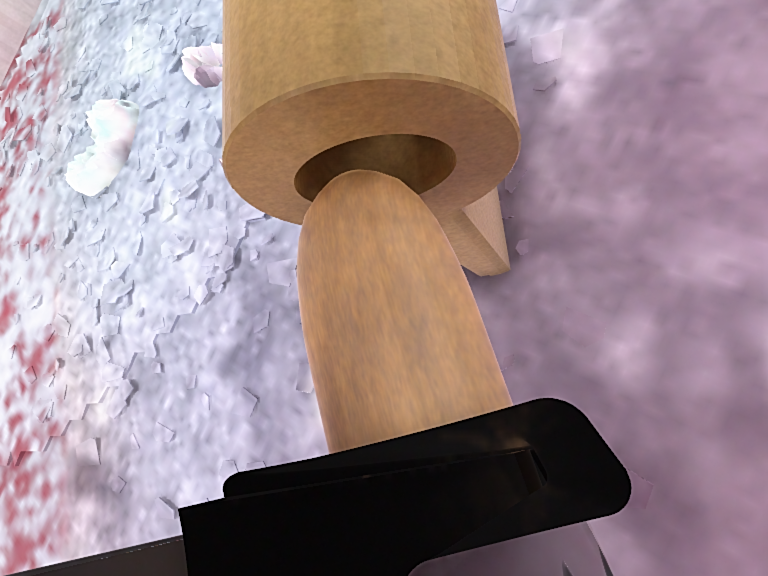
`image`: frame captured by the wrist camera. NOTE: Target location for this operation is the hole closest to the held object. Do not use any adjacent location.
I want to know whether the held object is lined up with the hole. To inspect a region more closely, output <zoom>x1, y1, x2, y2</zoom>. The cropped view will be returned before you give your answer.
<zoom>200, 60, 570, 430</zoom>
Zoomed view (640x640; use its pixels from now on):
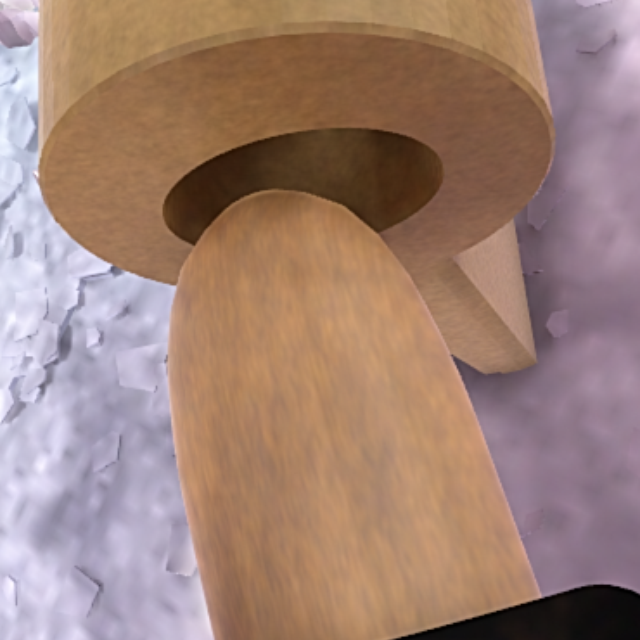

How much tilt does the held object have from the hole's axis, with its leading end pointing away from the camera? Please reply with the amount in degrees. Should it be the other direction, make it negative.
5

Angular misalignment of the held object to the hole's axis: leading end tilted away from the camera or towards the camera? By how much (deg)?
Away, 5°

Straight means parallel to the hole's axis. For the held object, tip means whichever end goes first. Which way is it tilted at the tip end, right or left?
left

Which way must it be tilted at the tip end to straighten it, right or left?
right

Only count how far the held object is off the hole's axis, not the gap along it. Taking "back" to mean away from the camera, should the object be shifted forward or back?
back

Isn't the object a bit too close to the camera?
Yes
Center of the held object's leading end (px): (254, 207)
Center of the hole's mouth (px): (300, 200)
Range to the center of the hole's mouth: 9.2 cm
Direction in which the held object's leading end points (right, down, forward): [-0.27, -0.90, 0.34]
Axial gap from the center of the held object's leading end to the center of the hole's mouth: 1 mm
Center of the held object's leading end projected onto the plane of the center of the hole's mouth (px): (253, 198)
